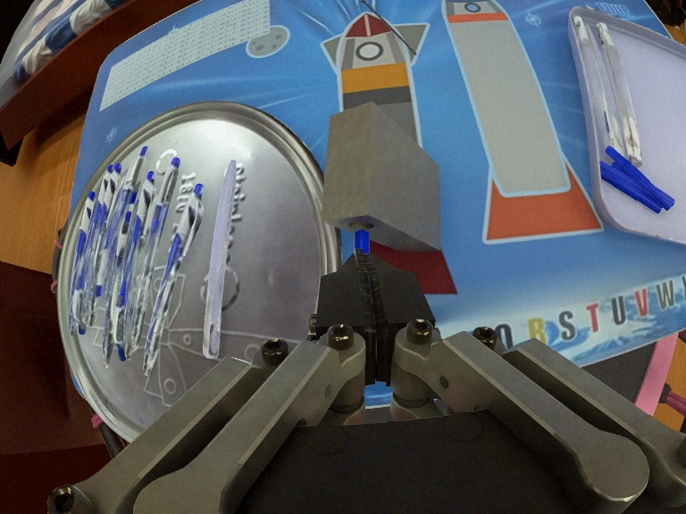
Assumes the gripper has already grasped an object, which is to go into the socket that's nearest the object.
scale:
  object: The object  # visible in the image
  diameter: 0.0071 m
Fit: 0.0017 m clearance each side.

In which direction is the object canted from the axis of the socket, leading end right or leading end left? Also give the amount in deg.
3° left

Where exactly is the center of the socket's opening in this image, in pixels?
[361, 225]

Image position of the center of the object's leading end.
[361, 231]

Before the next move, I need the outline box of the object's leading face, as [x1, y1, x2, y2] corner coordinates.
[354, 228, 368, 234]

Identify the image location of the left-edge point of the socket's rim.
[348, 224]

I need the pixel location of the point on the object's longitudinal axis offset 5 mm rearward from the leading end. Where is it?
[361, 242]

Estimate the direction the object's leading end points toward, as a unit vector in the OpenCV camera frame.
[0.01, -0.94, 0.33]

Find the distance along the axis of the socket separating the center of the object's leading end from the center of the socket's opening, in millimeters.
2

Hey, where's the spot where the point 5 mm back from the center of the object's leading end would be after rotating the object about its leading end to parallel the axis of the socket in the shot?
[360, 243]

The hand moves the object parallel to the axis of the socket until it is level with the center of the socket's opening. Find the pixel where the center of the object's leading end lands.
[361, 227]

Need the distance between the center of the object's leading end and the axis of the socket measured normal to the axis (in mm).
2
